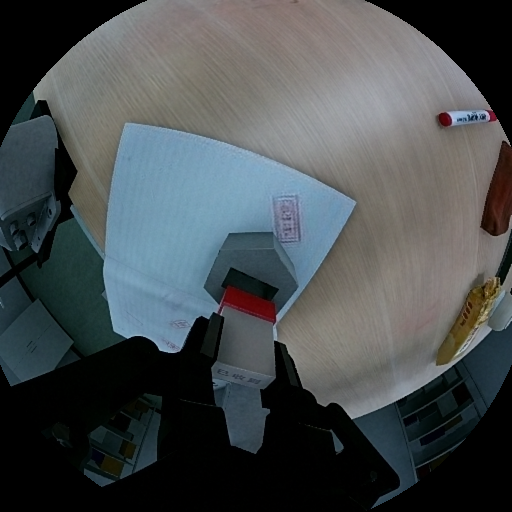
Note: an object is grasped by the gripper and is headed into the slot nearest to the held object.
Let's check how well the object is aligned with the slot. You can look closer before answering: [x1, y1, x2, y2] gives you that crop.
[160, 230, 340, 410]
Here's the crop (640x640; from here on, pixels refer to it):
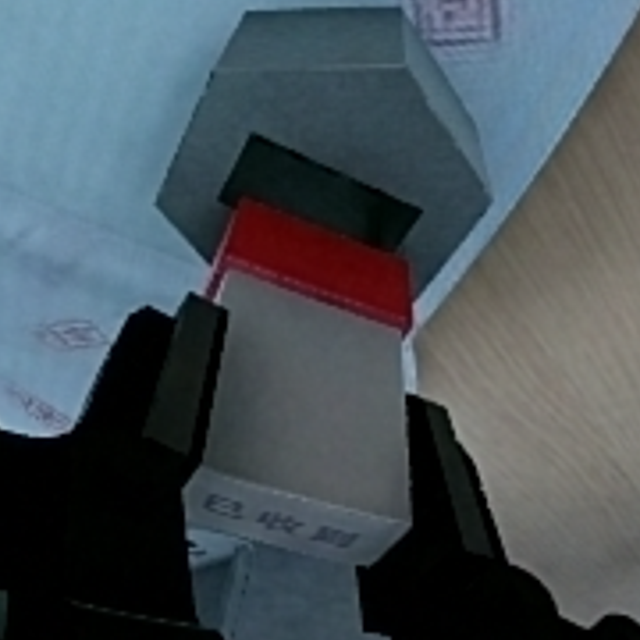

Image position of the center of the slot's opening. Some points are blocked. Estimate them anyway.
(319, 206)

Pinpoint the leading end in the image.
(310, 261)

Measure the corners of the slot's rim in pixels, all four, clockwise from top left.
(251, 131), (424, 210), (379, 272), (216, 201)

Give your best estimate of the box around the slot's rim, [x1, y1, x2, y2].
[216, 131, 424, 272]

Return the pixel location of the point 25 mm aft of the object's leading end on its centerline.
(301, 340)

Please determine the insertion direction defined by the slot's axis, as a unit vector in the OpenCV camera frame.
[0.06, -0.44, 0.90]

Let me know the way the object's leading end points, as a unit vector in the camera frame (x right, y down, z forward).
[0.03, -0.36, 0.93]

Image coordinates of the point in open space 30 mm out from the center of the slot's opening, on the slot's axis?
(304, 308)

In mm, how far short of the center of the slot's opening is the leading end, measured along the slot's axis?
3 mm

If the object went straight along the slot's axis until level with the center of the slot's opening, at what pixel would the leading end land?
(312, 252)

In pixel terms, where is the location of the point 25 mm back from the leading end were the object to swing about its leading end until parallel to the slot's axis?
(298, 348)

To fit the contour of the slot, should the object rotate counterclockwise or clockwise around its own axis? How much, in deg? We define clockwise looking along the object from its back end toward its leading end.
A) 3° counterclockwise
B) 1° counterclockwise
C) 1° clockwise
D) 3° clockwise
D

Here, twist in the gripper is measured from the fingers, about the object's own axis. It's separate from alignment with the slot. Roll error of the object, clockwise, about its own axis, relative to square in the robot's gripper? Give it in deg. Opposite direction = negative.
-7

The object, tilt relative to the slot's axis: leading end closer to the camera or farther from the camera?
farther

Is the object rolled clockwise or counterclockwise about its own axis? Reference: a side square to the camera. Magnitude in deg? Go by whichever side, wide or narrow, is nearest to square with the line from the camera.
17° clockwise

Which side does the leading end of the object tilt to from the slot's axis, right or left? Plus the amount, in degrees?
1° left

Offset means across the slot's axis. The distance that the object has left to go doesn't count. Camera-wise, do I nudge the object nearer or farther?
nearer
